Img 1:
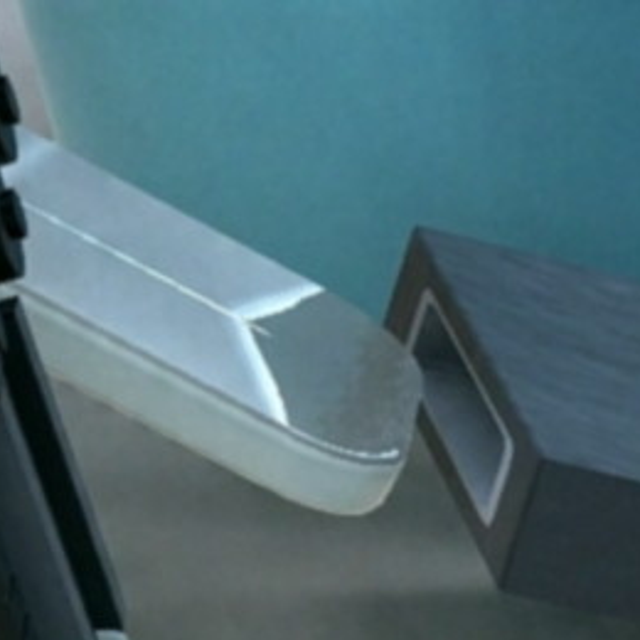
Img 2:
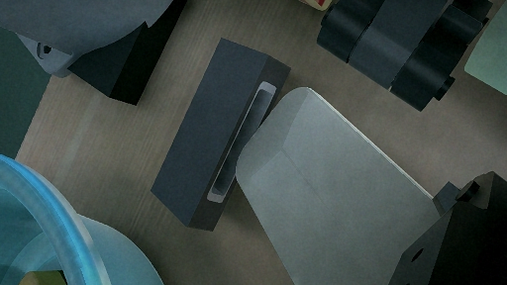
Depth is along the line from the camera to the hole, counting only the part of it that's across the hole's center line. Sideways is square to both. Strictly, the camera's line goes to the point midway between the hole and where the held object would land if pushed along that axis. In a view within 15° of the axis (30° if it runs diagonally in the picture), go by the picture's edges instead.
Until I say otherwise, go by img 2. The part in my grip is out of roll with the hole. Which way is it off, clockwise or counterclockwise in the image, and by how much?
Clockwise, by 5°.
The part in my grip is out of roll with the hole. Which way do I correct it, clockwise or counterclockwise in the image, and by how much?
Counterclockwise, by 5°.
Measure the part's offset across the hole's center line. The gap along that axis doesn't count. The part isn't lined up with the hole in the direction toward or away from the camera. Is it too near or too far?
Too far
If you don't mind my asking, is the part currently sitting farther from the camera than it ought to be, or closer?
farther
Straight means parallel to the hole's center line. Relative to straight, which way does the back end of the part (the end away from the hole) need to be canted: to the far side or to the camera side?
Far side
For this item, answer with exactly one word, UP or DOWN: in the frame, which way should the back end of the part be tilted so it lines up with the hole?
UP
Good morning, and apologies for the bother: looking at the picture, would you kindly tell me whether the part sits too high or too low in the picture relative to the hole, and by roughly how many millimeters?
Too high, by 12.4 mm
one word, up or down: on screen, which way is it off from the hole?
up
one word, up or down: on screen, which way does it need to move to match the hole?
down
